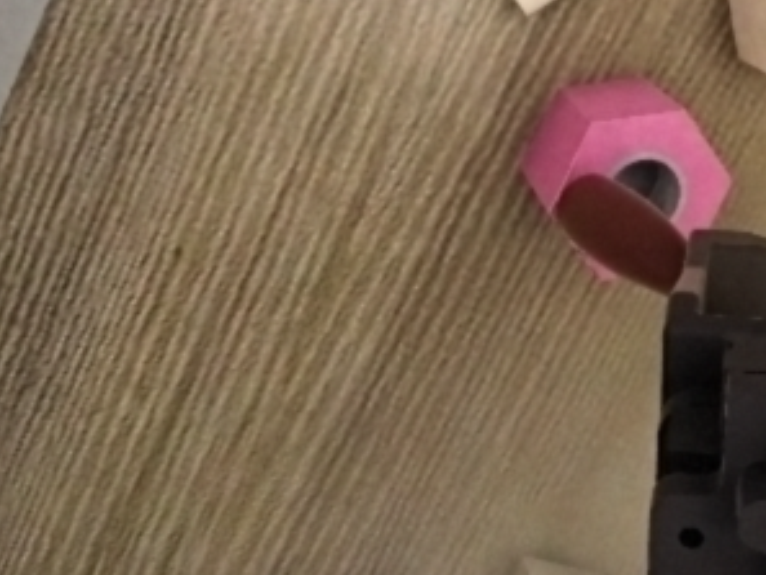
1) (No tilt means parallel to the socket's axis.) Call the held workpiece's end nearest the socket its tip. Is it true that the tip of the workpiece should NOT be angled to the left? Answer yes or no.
yes

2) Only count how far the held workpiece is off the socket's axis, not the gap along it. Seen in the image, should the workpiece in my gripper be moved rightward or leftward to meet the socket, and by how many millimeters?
Rightward, 15.2 mm

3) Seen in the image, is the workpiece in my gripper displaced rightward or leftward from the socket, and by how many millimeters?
Leftward, 15.2 mm
